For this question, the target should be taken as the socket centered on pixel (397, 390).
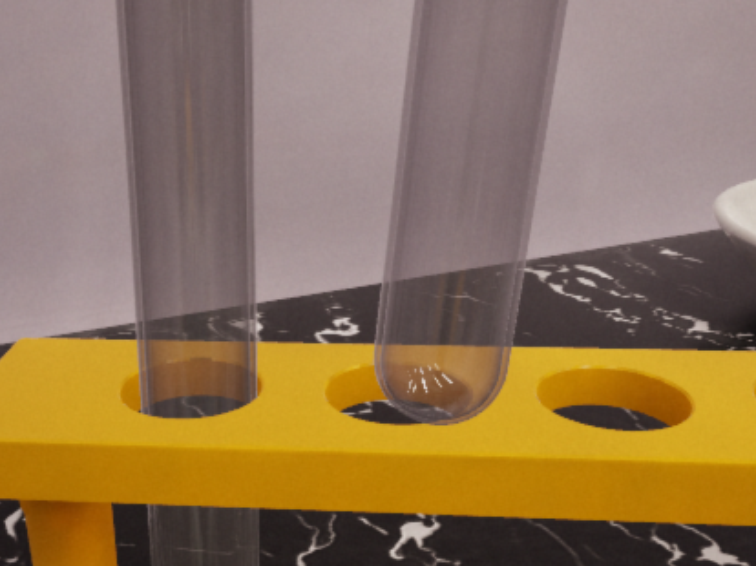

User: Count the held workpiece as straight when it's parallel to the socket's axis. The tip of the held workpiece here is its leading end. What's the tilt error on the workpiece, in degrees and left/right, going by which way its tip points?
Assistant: 5° left
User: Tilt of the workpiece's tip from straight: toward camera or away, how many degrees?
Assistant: Toward, 5°
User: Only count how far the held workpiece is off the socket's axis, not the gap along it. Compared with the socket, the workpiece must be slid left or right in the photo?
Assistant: Left
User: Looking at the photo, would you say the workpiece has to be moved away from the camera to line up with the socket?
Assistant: Yes
